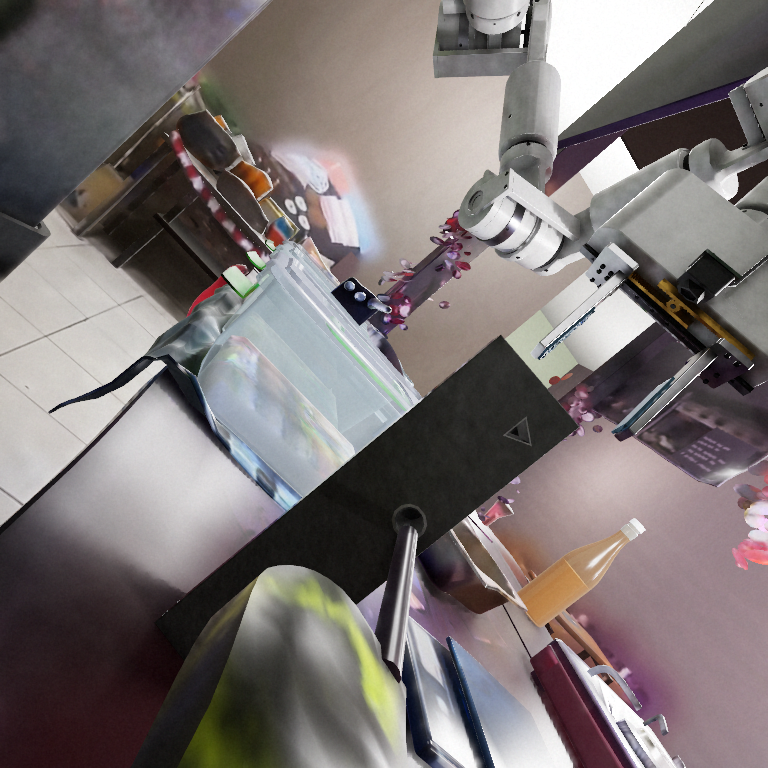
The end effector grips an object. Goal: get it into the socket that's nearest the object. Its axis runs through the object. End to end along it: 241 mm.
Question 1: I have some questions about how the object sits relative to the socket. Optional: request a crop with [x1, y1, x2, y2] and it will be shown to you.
[360, 470, 470, 580]
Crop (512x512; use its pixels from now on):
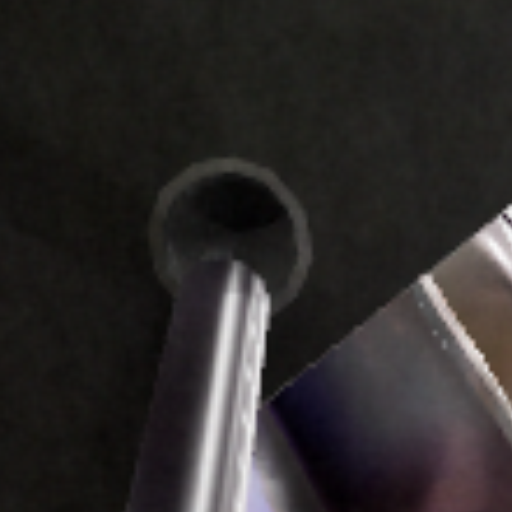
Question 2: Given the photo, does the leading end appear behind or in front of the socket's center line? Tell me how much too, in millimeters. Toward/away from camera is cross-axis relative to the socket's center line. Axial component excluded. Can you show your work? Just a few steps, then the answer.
Leading end at [222, 301], socket at [229, 242]
Gap along the axis ≈ 1.1 mm
Pushed straight in, it lands at [222, 297]
Its miss has a component of 55.6 px away from the viewer
Scale that way ≈ 11.4 px/mm
Offset = 55.6 / 11.4 = 4.9 mm
Answer: 4.9 mm behind
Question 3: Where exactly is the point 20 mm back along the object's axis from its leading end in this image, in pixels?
[210, 395]
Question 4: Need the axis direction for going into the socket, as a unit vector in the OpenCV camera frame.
[0.09, -0.02, 1.00]
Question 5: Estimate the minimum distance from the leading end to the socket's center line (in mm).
4.9
